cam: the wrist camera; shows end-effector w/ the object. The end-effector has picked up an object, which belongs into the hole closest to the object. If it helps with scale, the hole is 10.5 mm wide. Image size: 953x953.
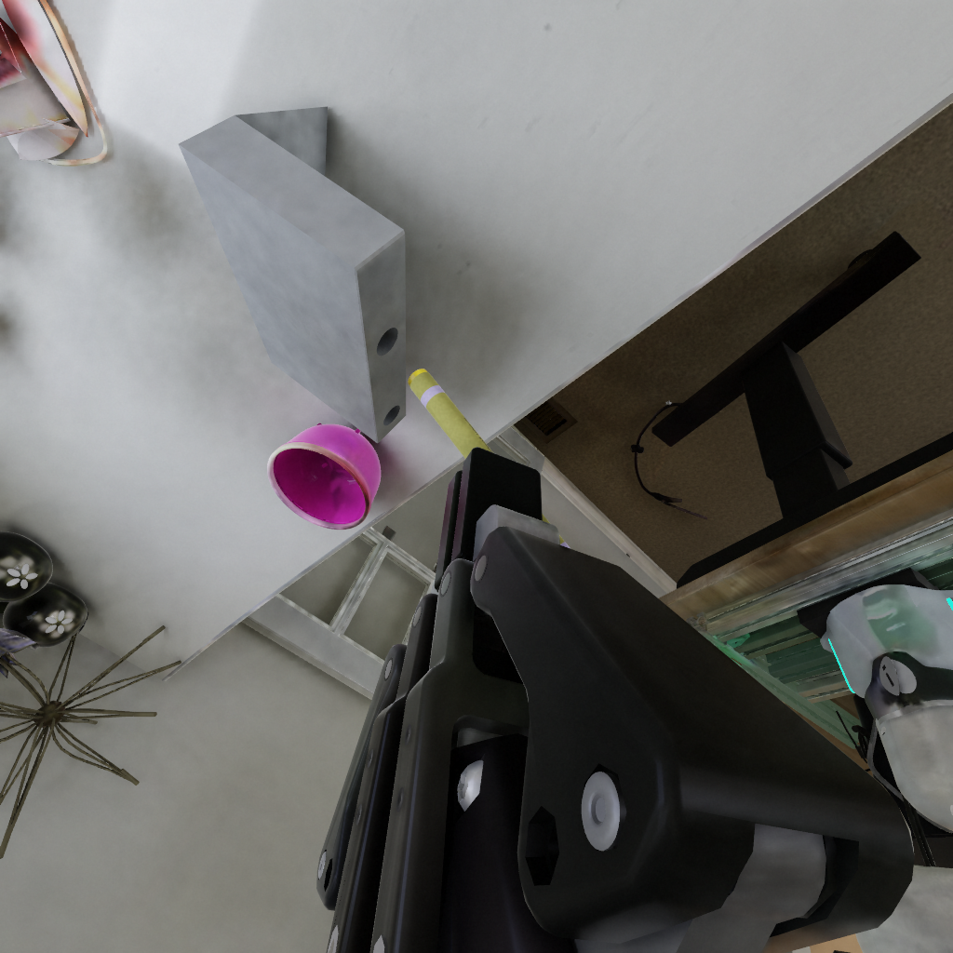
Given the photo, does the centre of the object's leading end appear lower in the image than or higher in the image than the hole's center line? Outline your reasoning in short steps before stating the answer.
Leading end at (416, 376), hole at (387, 341)
Gap along the axis ≈ 14.0 mm
Pushed straight in, it lands at (383, 352)
Its miss has a component of 10.9 px down in the image
Scale that way ≈ 3.09 px/mm
Offset = 10.9 / 3.09 = 3.5 mm
Final answer: Lower

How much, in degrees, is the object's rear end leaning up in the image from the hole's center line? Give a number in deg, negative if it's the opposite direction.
-14

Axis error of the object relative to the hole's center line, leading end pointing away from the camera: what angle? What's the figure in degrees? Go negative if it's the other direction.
10
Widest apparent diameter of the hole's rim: 32 px
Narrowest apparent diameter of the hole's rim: 14 px
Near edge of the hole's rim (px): (381, 337)
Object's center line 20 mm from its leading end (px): (452, 421)
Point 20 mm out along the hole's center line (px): (435, 376)
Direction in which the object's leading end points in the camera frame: [-0.59, -0.76, 0.28]
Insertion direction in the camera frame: [-0.79, -0.59, 0.14]
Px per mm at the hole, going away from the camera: 1.4
